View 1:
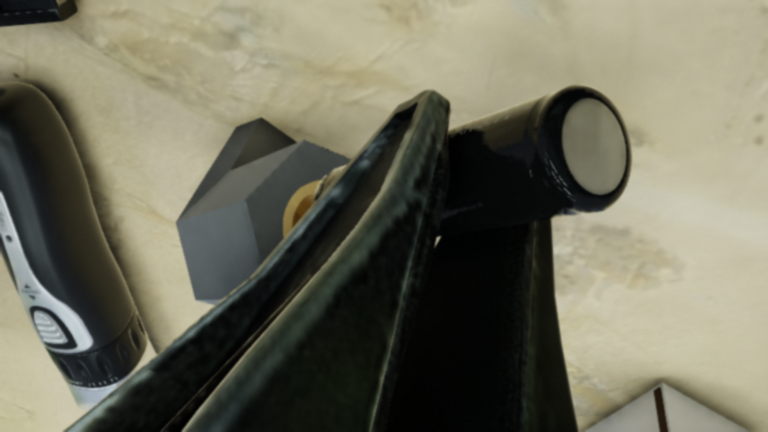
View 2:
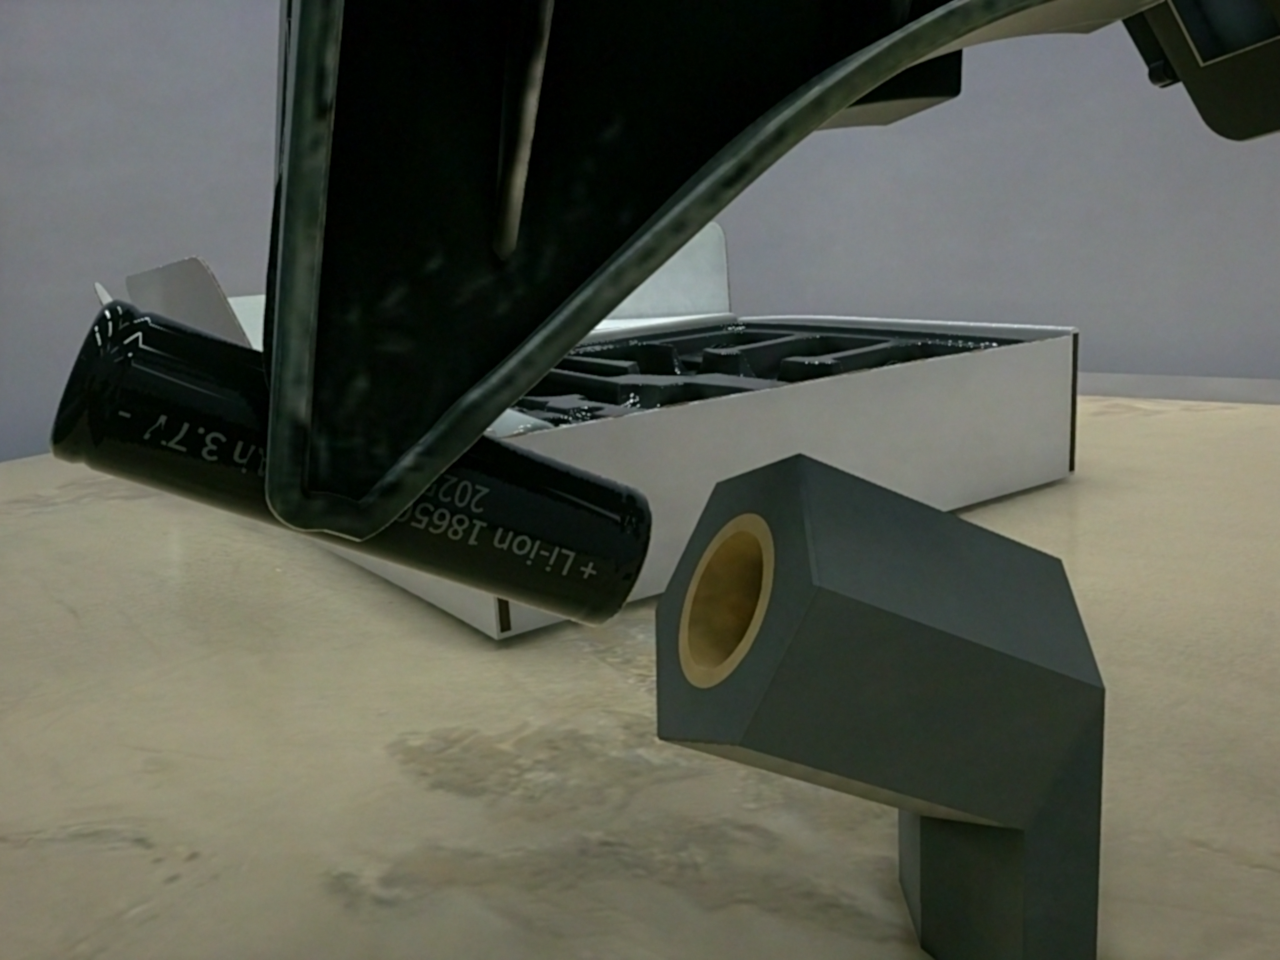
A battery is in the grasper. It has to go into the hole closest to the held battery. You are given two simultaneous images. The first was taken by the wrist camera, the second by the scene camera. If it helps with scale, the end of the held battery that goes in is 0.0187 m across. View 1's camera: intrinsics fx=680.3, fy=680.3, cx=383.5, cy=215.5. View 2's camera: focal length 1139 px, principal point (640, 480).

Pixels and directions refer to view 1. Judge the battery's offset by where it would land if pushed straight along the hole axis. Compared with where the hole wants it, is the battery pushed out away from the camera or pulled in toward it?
Pulled in

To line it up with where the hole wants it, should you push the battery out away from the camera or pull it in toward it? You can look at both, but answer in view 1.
Push out

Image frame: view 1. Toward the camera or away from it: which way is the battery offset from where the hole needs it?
Toward

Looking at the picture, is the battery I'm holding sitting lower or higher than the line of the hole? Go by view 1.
higher

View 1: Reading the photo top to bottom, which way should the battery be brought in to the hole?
Toward the bottom
